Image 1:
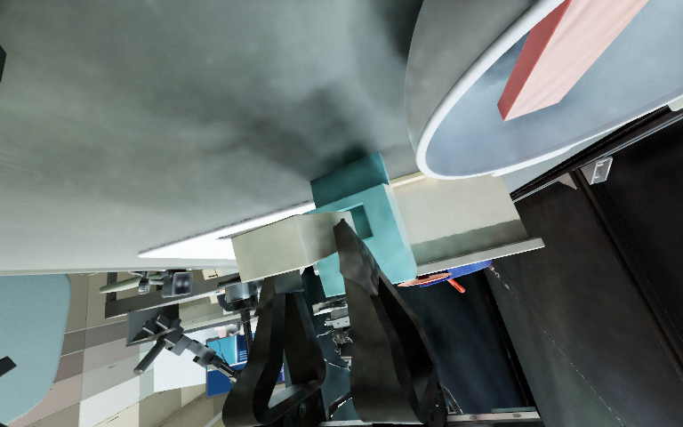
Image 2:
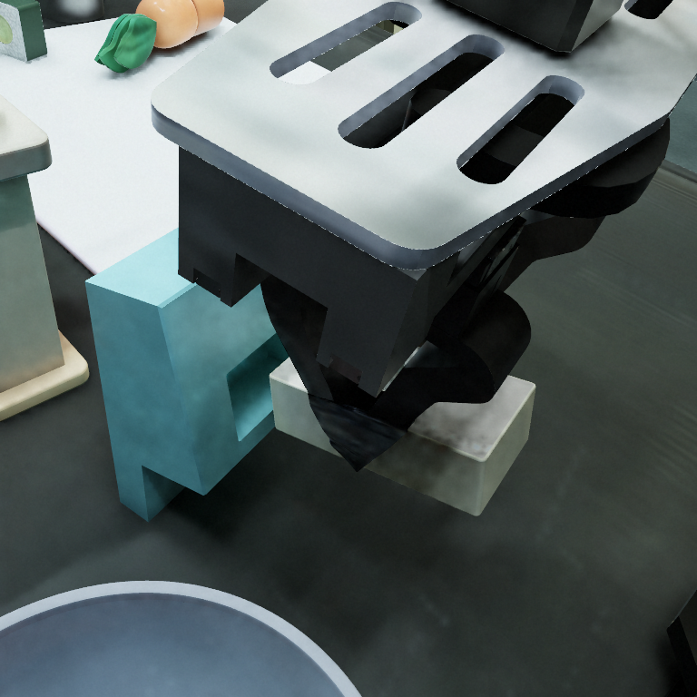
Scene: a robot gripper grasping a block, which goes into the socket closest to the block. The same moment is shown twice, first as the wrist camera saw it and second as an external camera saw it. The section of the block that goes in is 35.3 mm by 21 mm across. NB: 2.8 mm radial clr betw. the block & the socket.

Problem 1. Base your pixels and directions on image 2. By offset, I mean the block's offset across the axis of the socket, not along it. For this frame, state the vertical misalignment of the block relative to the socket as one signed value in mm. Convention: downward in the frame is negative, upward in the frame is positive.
+3 mm

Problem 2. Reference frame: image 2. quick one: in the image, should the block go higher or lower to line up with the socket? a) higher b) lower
b

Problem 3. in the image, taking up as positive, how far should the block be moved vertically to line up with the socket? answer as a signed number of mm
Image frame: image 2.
-3 mm

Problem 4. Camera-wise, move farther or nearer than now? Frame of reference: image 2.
Nearer

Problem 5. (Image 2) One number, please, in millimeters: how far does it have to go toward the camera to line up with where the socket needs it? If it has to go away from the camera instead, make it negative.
+3 mm

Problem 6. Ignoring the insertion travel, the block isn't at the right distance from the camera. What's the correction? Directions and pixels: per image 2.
Bring it closer to the camera.

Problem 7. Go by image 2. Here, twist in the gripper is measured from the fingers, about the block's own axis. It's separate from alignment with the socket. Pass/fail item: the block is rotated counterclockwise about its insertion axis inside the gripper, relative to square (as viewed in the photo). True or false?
False

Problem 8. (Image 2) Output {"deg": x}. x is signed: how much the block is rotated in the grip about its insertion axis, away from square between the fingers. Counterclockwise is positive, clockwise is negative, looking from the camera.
{"deg": -6}
